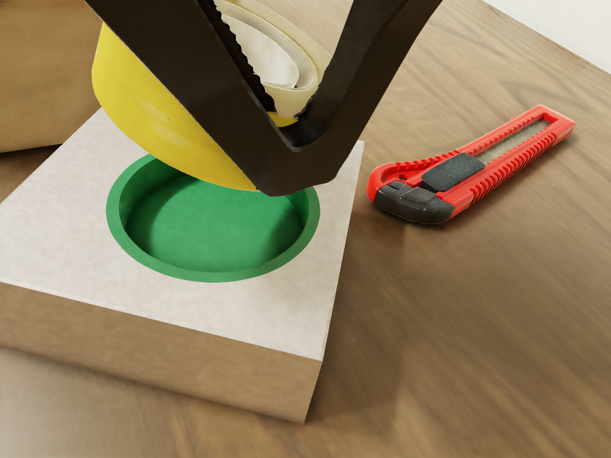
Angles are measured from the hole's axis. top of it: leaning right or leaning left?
right
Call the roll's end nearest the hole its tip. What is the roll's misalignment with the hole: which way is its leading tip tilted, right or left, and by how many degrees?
Left, 21.1 degrees
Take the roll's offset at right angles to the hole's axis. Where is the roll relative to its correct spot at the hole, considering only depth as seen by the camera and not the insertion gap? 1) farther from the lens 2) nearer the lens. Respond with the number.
2
